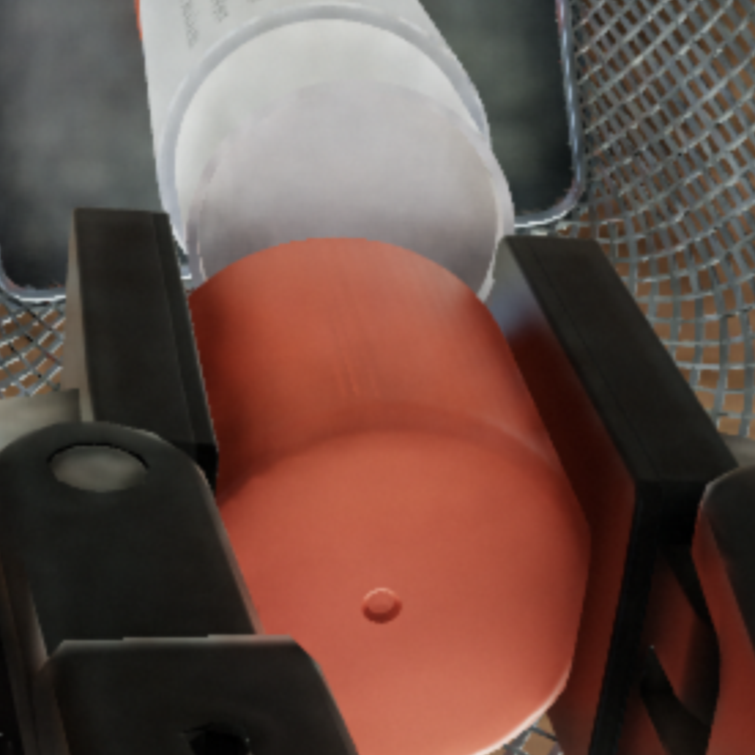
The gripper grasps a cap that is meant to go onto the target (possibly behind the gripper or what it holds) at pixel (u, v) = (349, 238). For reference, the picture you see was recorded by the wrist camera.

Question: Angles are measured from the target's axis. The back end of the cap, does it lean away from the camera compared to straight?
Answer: Yes
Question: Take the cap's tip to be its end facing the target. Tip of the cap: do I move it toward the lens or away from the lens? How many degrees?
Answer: Away from the lens, 6°
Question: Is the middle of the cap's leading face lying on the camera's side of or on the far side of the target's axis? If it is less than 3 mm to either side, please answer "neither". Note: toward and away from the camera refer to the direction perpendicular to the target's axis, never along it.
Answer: far side
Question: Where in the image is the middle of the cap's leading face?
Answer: (325, 410)
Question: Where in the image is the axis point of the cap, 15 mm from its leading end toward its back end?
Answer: (356, 517)
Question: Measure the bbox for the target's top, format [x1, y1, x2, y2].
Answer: [187, 79, 513, 390]
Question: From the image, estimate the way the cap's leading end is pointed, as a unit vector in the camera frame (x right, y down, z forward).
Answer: [0.01, -0.37, 0.93]
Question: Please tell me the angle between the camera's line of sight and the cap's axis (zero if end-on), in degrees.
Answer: 28
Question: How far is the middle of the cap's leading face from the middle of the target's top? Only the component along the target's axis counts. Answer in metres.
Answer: 0.004 m
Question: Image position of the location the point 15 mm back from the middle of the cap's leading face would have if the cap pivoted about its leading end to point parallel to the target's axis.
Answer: (348, 496)
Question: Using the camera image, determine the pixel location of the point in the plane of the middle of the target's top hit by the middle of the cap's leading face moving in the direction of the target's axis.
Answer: (319, 389)
